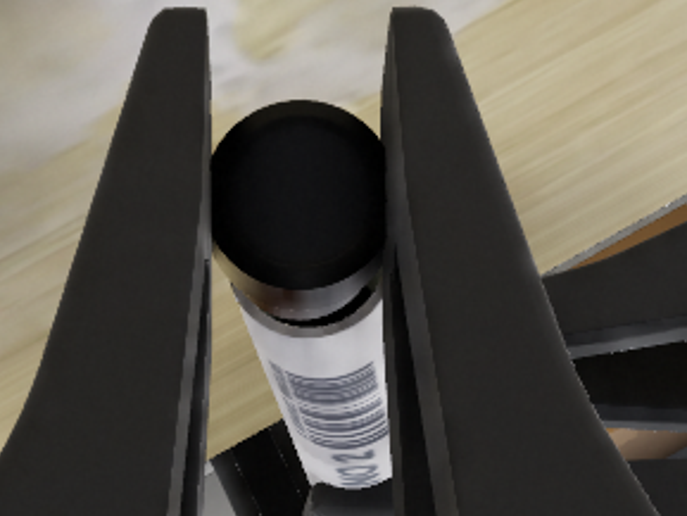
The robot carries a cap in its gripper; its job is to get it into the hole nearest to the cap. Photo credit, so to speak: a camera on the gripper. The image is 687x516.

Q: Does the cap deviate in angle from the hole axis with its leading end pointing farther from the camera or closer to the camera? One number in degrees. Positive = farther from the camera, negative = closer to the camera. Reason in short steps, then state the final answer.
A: If it were straight, the cap would be seen about 22° from end-on
It's seen about 9° from end-on
Its back end leans 22 - 9 = 13° closer to the camera, so its leading end points farther from the camera
Answer: 13
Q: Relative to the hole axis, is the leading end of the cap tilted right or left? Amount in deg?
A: left, 3°
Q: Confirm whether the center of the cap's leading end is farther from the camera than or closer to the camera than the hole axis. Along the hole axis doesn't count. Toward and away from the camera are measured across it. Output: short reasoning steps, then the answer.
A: Leading end at x=301, y=247, hole at x=311, y=257
Gap along the axis ≈ 6.5 mm
Pushed straight in, it lands at x=309, y=275
Its miss has a component of 16.1 px closer to the camera
Scale that way ≈ 11.22 px/mm
Offset = 16.1 / 11.22 = 1.4 mm
Answer: closer
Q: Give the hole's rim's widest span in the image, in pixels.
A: 146 px
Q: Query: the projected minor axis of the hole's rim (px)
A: 132 px
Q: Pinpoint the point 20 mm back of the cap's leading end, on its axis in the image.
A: x=301, y=202
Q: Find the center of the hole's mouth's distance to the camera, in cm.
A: 16.5 cm
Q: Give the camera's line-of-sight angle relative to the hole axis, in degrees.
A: 21°
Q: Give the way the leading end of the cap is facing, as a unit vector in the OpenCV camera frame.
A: [-0.11, 0.24, 0.96]
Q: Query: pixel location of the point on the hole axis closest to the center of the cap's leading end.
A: x=303, y=229
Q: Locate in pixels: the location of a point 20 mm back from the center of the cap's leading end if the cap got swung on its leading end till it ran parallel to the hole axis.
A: x=272, y=148
